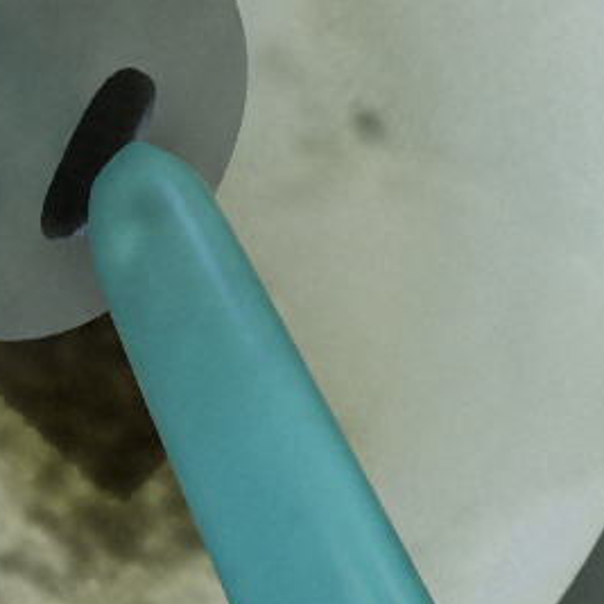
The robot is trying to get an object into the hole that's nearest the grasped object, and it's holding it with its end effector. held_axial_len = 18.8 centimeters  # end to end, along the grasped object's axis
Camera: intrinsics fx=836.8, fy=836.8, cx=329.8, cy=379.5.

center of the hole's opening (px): [99, 159]
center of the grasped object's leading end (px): [119, 163]
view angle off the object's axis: 48 deg
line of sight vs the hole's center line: 51 deg
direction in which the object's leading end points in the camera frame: [-0.43, -0.81, 0.40]
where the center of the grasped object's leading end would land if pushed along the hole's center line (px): [104, 152]
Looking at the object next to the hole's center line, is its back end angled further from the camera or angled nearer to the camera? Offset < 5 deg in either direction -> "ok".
nearer
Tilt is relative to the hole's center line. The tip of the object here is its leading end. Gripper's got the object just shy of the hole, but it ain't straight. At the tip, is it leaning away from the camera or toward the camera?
Away
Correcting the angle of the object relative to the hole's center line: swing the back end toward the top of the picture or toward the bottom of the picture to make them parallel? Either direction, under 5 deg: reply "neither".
up
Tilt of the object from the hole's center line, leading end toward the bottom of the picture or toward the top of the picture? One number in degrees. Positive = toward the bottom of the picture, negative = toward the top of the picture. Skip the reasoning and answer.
-23
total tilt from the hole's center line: 24 deg
